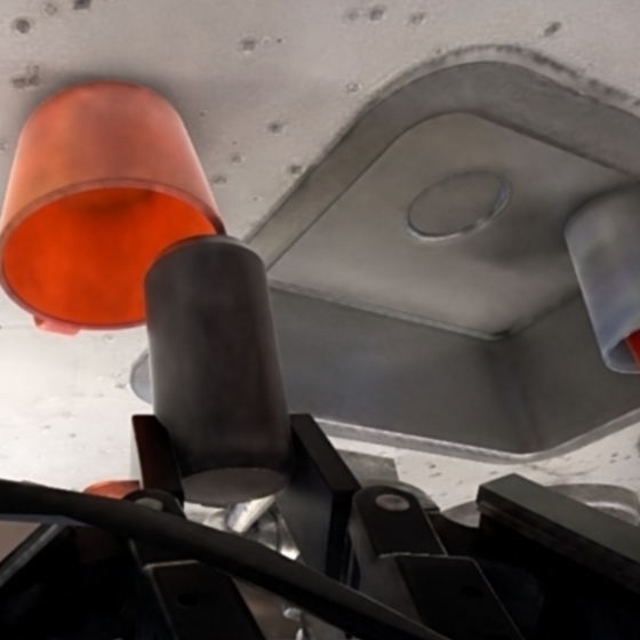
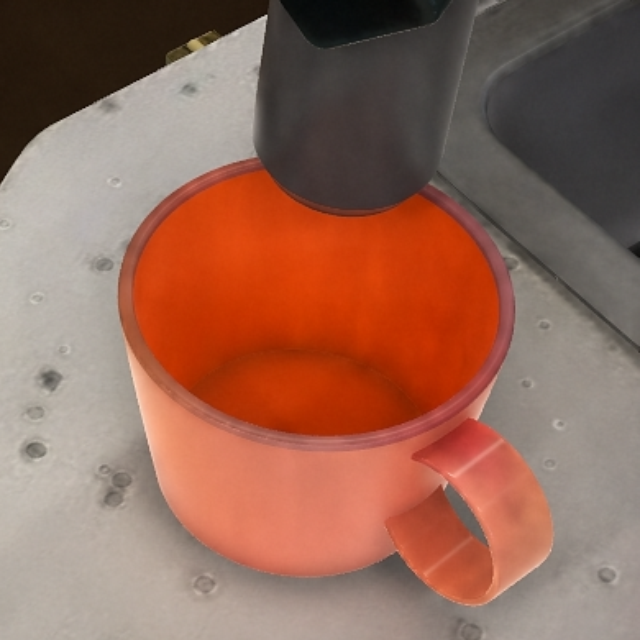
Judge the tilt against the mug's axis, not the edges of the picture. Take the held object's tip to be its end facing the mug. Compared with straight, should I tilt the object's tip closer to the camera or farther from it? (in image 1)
Farther from the camera.
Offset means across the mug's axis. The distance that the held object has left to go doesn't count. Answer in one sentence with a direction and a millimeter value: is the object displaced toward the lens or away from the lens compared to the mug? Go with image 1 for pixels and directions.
It is displaced 3.6 mm toward the lens.
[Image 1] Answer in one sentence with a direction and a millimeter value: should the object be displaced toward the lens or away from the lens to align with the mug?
It should be displaced 3.6 mm away from the lens.
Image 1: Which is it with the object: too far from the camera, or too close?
Too close to the camera, 3.6 mm.
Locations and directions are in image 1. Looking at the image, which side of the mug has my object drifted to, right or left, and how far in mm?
Right, 21.5 mm
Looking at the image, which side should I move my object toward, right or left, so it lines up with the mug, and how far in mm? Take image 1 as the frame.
Left, 21.5 mm
